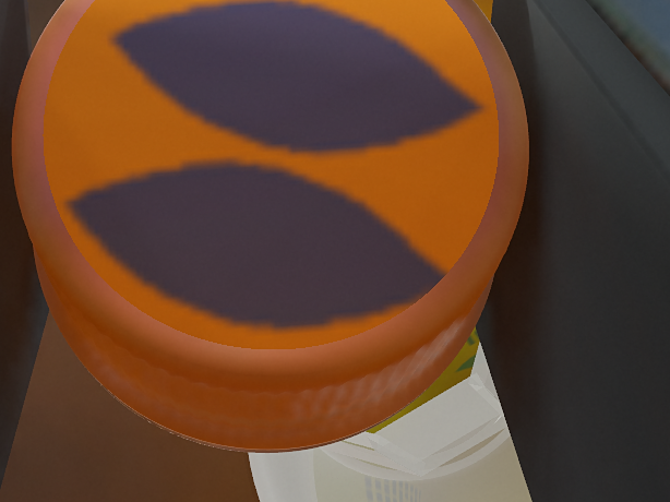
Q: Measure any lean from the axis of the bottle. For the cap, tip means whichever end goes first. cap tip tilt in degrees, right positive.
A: -22
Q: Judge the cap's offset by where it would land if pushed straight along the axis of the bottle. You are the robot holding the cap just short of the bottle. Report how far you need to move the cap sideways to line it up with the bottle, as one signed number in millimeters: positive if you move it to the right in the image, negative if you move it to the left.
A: +1.0 mm
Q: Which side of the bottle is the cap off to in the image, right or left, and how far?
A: Left, 1.0 mm
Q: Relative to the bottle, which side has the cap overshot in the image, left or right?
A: Left
